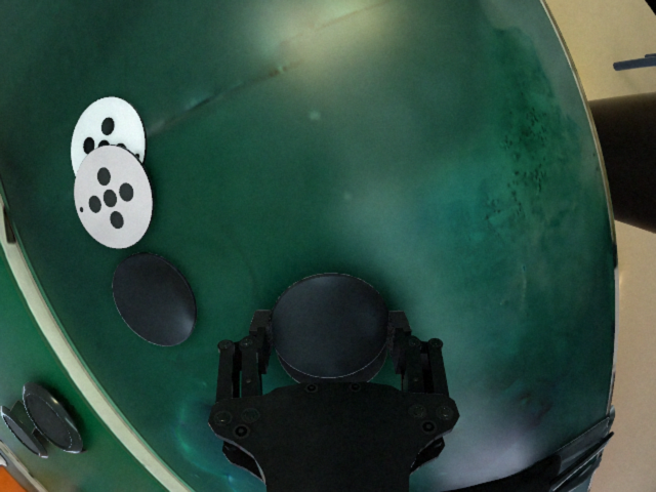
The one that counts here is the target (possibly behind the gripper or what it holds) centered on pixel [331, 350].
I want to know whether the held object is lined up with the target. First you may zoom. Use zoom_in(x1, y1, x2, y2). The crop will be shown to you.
zoom_in(190, 140, 430, 380)
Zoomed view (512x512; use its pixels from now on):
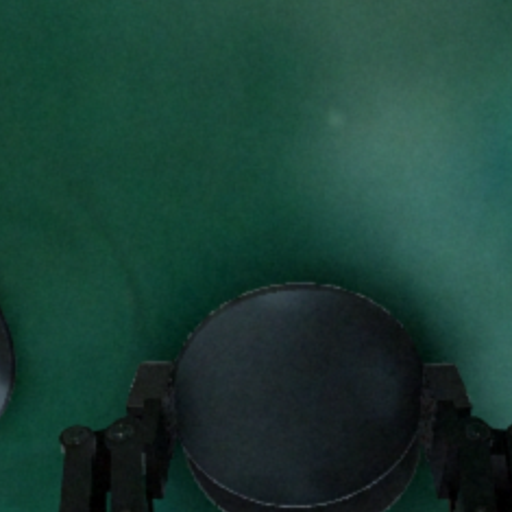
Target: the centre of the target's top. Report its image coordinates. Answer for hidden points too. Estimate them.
(301, 448)
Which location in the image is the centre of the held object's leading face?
(298, 401)
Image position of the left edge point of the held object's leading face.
(169, 395)
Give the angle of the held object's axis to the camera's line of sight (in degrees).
31 deg
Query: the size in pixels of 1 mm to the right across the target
3.8
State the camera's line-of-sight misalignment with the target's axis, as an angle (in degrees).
34 deg
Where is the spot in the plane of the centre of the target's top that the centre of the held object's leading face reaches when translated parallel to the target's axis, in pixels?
(299, 392)
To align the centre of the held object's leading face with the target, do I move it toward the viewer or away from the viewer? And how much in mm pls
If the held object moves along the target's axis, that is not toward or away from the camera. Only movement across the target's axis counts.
Away, 16.9 mm
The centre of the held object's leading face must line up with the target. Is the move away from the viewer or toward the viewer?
Away
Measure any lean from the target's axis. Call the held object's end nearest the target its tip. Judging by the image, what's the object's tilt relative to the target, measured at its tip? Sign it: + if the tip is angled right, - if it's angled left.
-5°
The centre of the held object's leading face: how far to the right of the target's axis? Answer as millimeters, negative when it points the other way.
-1.7
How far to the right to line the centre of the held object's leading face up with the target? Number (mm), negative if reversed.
1.7
